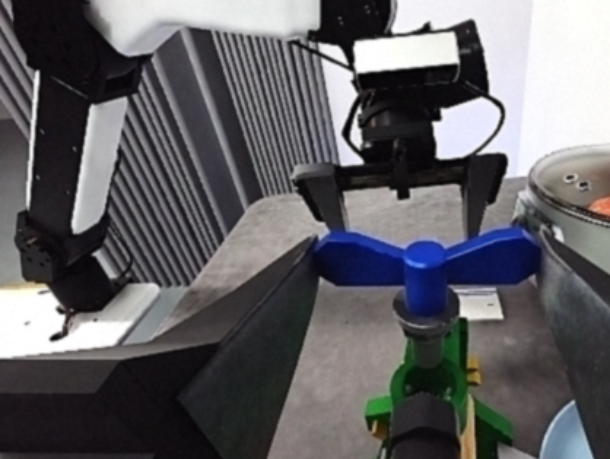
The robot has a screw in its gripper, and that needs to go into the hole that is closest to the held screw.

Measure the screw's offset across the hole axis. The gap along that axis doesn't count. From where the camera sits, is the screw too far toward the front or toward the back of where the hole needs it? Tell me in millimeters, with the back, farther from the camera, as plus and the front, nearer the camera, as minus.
+10.0 mm
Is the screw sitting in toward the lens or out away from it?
out
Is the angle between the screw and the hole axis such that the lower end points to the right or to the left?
left
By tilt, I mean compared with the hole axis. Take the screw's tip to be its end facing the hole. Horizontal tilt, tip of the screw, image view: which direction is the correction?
Right
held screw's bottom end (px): (427, 358)
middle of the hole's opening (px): (428, 384)
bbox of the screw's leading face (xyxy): [412, 346, 442, 370]
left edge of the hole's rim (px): (402, 385)
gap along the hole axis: 2.9 mm
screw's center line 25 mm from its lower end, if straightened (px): (424, 312)
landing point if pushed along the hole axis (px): (428, 363)
